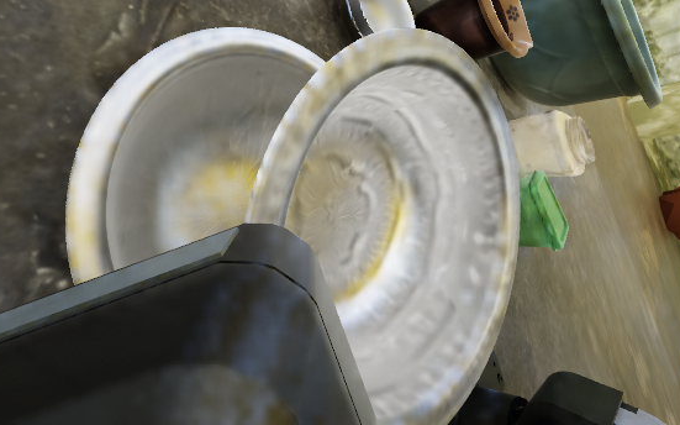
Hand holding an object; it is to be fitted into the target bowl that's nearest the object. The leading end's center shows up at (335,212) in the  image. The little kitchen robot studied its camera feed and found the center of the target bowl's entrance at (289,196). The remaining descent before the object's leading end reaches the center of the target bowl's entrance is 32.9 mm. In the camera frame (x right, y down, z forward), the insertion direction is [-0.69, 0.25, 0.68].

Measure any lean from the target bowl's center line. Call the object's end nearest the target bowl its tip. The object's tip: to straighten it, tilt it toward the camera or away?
Toward, by 4.7°.

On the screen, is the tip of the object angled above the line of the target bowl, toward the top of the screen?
Yes

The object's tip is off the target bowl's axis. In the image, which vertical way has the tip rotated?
Up

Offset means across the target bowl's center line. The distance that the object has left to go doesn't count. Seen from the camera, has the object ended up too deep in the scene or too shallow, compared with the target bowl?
Too deep

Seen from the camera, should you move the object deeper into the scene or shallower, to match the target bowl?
Shallower
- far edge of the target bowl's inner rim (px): (387,183)
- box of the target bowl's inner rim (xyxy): [101, 45, 391, 388]
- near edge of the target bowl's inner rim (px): (100,223)
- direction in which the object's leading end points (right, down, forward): [-0.65, 0.02, 0.76]
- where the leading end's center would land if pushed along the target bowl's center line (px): (298,217)
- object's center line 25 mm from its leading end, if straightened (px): (368,208)
